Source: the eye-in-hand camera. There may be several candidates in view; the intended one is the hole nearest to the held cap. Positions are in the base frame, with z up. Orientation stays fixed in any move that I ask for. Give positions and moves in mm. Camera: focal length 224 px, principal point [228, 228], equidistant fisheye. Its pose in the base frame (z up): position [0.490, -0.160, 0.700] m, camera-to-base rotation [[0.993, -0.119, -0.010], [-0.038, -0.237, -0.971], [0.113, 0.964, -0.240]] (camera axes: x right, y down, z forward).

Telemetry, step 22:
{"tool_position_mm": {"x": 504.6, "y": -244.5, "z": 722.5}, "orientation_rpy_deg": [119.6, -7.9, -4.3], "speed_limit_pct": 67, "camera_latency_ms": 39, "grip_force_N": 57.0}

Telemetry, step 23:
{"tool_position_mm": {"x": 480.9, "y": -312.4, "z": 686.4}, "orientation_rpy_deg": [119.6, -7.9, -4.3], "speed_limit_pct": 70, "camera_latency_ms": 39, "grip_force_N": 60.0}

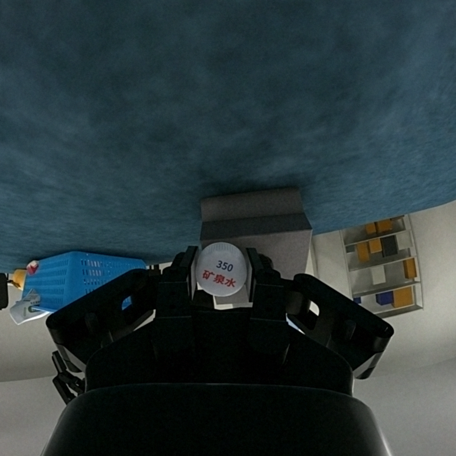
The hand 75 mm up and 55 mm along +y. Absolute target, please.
{"x": 480.9, "y": -257.4, "z": 761.4}
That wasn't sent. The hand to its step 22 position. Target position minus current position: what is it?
{"x": 23.7, "y": 67.9, "z": 36.1}
